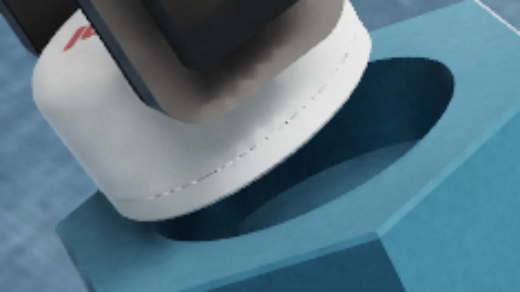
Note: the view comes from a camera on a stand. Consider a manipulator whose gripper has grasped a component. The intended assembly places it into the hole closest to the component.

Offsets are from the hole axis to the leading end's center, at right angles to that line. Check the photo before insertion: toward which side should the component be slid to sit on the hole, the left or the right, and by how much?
The right, 4.2 mm
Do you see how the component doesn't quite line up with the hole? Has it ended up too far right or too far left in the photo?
It's ended up too far left.
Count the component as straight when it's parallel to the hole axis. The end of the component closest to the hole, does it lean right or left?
It leans right.
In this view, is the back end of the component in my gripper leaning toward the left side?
Yes
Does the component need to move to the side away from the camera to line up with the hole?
No
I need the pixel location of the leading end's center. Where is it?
(244, 125)
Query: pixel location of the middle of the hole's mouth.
(300, 146)
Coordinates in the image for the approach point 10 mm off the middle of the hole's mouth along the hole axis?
(259, 64)
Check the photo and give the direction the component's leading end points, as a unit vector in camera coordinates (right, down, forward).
[0.53, 0.79, 0.32]
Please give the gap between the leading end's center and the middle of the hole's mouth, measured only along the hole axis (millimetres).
3.0 mm
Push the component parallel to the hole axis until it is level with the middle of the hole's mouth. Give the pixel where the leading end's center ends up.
(256, 150)
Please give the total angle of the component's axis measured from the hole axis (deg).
8°
